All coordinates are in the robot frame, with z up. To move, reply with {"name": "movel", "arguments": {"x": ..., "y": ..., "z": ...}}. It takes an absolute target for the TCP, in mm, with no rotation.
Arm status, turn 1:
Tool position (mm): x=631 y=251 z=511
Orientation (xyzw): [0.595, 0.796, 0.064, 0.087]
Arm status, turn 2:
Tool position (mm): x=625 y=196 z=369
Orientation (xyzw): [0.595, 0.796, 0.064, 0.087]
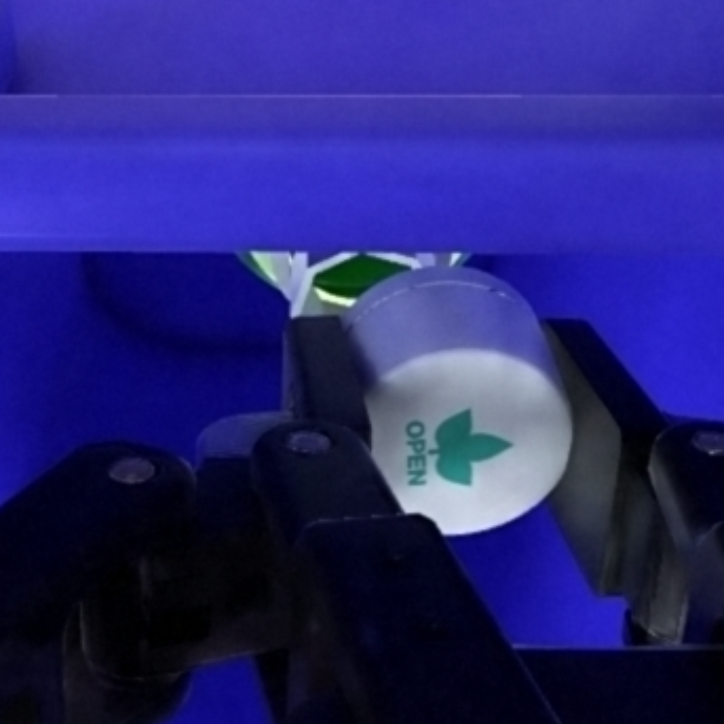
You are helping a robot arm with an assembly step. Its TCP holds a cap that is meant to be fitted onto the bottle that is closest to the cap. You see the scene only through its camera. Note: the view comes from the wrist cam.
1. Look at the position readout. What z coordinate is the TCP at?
369
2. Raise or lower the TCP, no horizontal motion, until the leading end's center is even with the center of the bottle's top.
{"name": "movel", "arguments": {"x": 625, "y": 196, "z": 340}}
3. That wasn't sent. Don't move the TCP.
{"name": "movel", "arguments": {"x": 625, "y": 196, "z": 369}}
